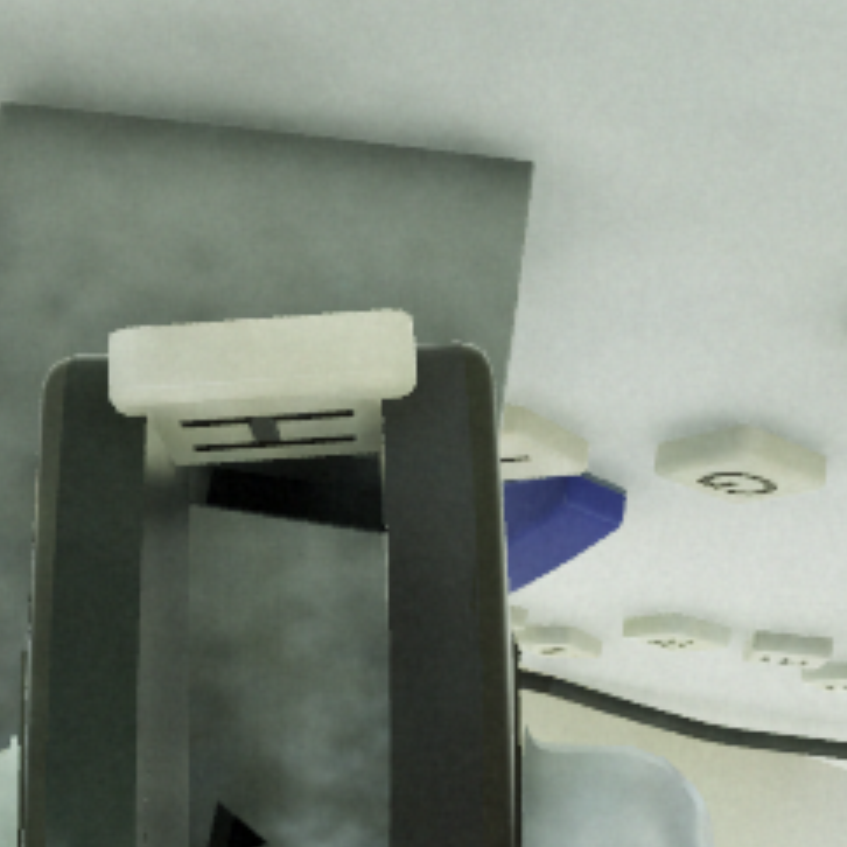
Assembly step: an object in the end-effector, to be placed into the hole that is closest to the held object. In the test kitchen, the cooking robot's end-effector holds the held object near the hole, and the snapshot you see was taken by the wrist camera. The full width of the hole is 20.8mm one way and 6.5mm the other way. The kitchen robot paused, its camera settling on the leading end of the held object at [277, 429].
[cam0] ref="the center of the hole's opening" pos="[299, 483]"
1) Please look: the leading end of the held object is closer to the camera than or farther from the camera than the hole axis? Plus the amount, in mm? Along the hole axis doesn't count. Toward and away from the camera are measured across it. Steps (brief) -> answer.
Leading end at [277, 429], hole at [299, 483]
Gap along the axis ≈ 26.7 mm
Pushed straight in, it lands at [308, 515]
Its miss has a component of 33.6 px closer to the camera
Scale that way ≈ 10.66 px/mm
Offset = 33.6 / 10.66 = 3.2 mm
So: 3.2 mm closer
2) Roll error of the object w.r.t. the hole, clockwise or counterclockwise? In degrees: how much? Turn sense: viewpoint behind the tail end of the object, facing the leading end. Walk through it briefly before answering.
Across its leading end, its midline runs from [148, 437] to [408, 420]
Matched to the hole, that would run from [151, 408] to [407, 449]
So it's rolled about 13° counterclockwise
So: 13° counterclockwise
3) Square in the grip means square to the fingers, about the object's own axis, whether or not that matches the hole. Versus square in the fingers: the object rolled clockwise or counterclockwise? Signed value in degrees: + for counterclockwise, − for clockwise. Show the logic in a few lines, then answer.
Across its leading end, its midline runs from [148, 437] to [408, 420]
Square in the fingers, that would run from [148, 433] to [408, 424]
So it's rolled about 2° counterclockwise
So: 2
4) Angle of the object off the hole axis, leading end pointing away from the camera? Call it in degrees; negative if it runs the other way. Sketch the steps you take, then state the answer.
If it were straight, the object would be seen about 18° from end-on
It's seen about 14° from end-on
Its tail end leans 18 - 14 = 4° closer to the camera, so its leading end points farther from the camera
So: 4
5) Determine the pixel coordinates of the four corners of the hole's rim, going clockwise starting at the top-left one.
[195, 432], [418, 465], [407, 534], [181, 499]
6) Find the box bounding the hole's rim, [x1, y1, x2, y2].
[181, 432, 418, 534]
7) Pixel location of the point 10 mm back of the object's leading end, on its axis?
[268, 394]
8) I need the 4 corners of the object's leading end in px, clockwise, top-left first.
[147, 405], [405, 387], [410, 452], [149, 470]
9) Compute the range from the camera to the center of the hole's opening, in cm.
13.9 cm
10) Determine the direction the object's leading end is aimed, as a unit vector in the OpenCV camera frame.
[0.10, 0.37, 0.93]
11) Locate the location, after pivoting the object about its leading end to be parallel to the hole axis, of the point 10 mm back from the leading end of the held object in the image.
[262, 385]
